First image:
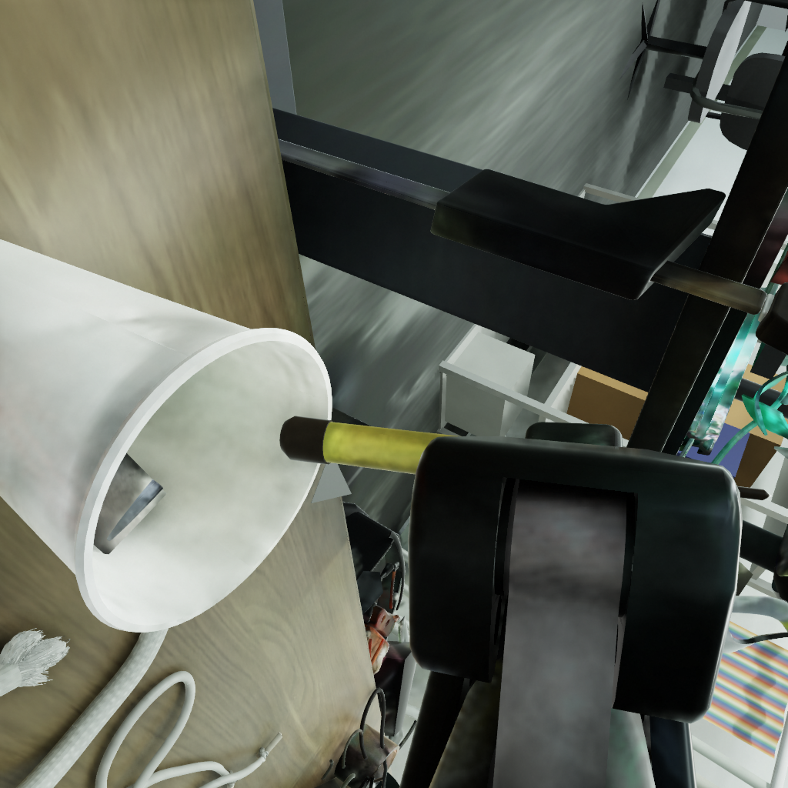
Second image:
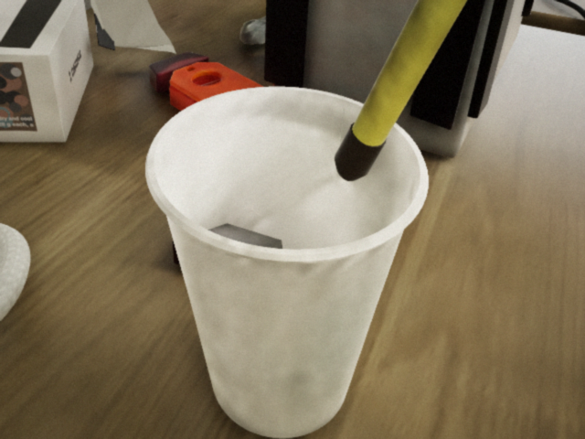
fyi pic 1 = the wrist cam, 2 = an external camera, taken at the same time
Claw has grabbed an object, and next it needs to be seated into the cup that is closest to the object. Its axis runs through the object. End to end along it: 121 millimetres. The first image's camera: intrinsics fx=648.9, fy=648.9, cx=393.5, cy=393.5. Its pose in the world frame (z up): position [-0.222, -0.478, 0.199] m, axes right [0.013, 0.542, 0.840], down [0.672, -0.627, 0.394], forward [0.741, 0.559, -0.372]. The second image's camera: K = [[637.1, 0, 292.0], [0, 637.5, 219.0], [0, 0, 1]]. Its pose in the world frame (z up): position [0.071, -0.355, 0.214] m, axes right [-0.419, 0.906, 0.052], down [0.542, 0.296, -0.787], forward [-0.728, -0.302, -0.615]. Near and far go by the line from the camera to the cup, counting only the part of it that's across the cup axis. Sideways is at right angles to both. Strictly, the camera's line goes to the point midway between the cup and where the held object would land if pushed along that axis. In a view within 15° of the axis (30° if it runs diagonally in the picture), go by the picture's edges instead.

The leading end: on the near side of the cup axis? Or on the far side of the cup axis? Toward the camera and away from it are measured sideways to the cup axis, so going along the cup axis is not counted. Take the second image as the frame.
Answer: Near side

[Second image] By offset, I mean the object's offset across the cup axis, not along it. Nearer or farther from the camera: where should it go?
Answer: farther

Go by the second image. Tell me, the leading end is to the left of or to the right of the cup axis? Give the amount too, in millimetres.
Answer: Right, 19 mm

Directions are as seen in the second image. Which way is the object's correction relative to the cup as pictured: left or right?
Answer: Left

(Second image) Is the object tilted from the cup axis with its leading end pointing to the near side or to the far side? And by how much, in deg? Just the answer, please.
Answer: Far side, 1.0 deg

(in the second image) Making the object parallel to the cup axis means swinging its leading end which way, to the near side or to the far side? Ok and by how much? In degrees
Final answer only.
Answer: Near side, 1.0 deg

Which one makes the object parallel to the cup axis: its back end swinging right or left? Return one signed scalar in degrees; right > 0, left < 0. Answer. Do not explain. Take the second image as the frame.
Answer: -18.3
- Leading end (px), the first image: (285, 437)
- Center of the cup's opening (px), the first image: (230, 485)
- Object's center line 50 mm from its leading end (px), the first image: (461, 464)
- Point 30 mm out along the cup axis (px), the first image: (322, 540)
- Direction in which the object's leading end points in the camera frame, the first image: [-0.96, -0.12, 0.25]
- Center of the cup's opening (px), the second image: (286, 157)
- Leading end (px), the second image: (348, 171)
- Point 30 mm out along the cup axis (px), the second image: (291, 65)
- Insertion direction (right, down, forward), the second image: [-0.05, 0.79, 0.62]
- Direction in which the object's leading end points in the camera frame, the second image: [-0.36, 0.71, 0.61]
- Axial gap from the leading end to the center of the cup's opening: 2 mm
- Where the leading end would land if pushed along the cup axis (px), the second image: (347, 176)
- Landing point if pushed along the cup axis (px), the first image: (280, 435)

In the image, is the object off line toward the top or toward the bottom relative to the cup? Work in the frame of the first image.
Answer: Toward the top

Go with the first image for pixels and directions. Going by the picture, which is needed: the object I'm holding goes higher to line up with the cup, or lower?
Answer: lower

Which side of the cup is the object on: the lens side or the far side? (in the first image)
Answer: the far side

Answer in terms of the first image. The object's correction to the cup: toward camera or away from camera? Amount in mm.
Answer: Toward camera, 9 mm.
